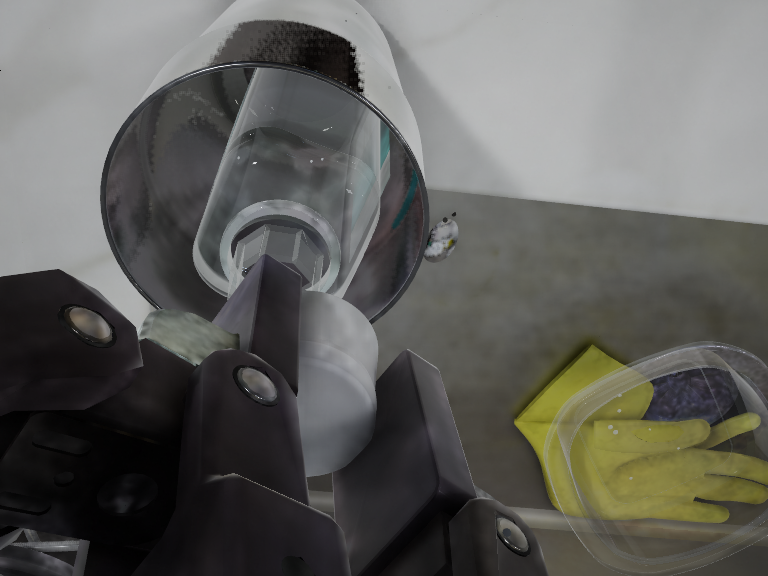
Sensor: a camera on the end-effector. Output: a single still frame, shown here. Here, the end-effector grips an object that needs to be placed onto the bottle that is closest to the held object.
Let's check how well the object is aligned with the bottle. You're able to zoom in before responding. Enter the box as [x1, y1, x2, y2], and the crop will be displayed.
[170, 160, 480, 470]
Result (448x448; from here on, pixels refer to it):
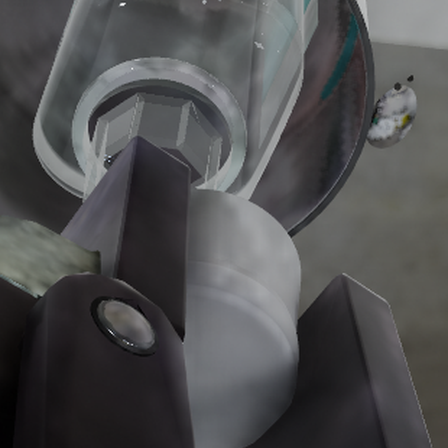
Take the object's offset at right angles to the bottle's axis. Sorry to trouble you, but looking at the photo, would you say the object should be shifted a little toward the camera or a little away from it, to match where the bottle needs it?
away
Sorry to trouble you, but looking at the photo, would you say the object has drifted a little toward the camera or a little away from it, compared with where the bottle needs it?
toward
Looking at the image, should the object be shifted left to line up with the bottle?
Yes
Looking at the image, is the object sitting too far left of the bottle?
No
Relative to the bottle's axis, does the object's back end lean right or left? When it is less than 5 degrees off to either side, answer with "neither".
neither
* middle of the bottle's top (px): x=149, y=191
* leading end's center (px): x=201, y=270
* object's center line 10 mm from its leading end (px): x=192, y=325
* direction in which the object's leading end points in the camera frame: [0.02, -0.54, 0.84]
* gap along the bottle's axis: 20.4 mm
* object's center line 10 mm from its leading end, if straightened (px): x=195, y=326
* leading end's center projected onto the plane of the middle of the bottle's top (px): x=212, y=176
